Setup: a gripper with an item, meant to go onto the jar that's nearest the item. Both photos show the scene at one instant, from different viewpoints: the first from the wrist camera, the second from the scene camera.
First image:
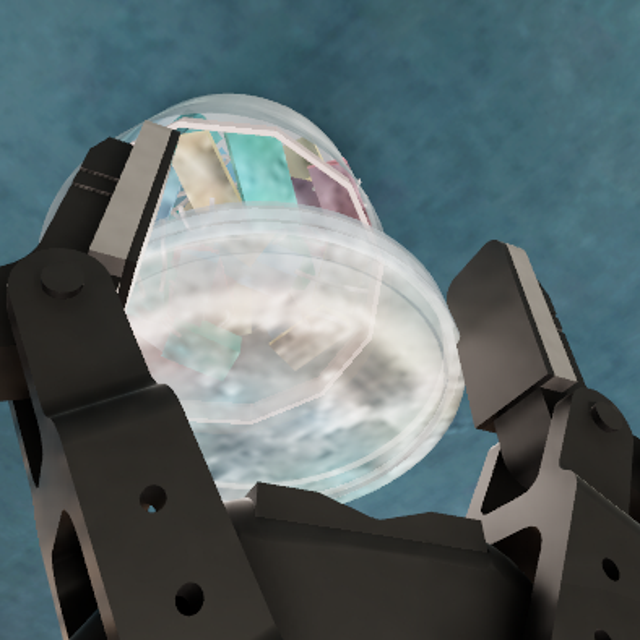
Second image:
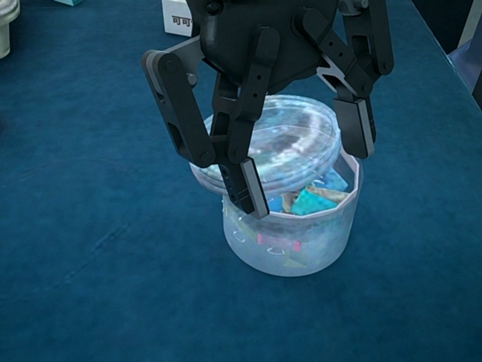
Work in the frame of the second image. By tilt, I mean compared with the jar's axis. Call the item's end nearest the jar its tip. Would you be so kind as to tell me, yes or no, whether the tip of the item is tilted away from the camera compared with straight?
No

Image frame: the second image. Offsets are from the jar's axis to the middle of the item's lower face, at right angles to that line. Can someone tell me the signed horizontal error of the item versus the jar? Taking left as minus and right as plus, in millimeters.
-19.5 mm

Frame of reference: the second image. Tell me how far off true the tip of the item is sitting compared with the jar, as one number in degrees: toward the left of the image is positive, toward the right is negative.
-12°

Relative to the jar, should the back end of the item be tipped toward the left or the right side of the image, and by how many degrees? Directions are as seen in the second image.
Toward the right side, 12 degrees

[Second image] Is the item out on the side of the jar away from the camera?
No

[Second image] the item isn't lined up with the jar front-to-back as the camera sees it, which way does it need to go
back, away from the camera
